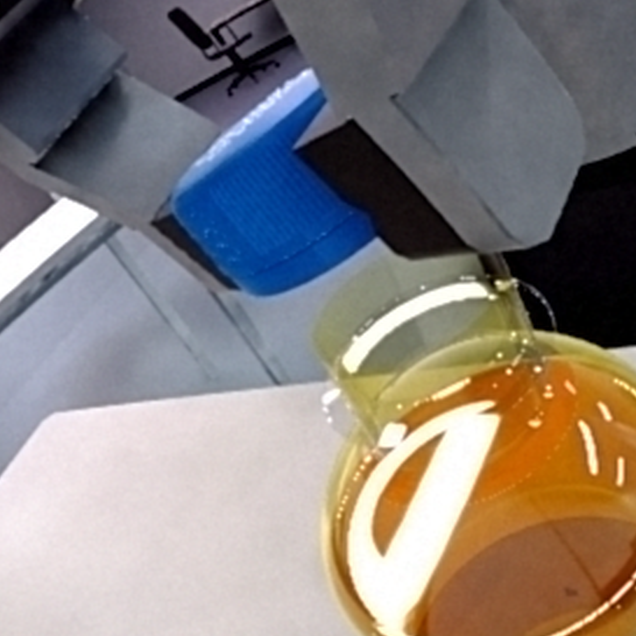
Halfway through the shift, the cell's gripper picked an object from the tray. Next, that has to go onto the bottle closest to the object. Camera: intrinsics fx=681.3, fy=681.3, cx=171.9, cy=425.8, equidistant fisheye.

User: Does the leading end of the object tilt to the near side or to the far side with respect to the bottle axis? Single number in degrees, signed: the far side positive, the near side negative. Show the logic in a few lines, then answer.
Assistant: Leading end at [340, 217]
10 mm back along its center line: [284, 149]
If it were straight, that would be at [295, 144]
The difference has a component of 1.7 px to the far side
At about 2.15 px/mm, that's 1.7 / 2.15 = 0.8 mm
Its top leans asin(0.8 / 10) = 5° that way, so its leading end points to the near side
Final answer: -5
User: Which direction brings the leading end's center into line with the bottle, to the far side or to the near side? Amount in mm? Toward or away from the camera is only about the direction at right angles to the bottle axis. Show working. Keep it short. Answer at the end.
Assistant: Leading end at [340, 217], bottle at [424, 334]
Gap along the axis ≈ 17.6 mm
Pushed straight on, it lands at [405, 333]
Its miss has a component of 9.6 px to the far side
Scale that way ≈ 4.32 px/mm
Offset = 9.6 / 4.32 = 2.2 mm
Final answer: near side, 2.2 mm
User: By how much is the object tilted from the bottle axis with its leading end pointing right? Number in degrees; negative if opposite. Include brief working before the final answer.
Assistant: Leading end at [340, 217]
10 mm back along its center line: [284, 149]
If it were straight, that would be at [295, 144]
The difference has a component of 12.1 px left
At about 9.03 px/mm, that's 12.1 / 9.03 = 1.3 mm
Its top leans asin(1.3 / 10) = 7° that way, so its leading end points right
Final answer: 7
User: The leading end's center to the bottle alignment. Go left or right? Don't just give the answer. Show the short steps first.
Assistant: Leading end at [340, 217], bottle at [424, 334]
Gap along the axis ≈ 17.6 mm
Pushed straight on, it lands at [405, 333]
Its miss has a component of 16.2 px left
Scale that way ≈ 7.95 px/mm
Offset = 16.2 / 7.95 = 2.0 mm
Final answer: right
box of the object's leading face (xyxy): [246, 143, 442, 301]
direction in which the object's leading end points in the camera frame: [0.67, 0.66, 0.34]
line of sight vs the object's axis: 74 deg
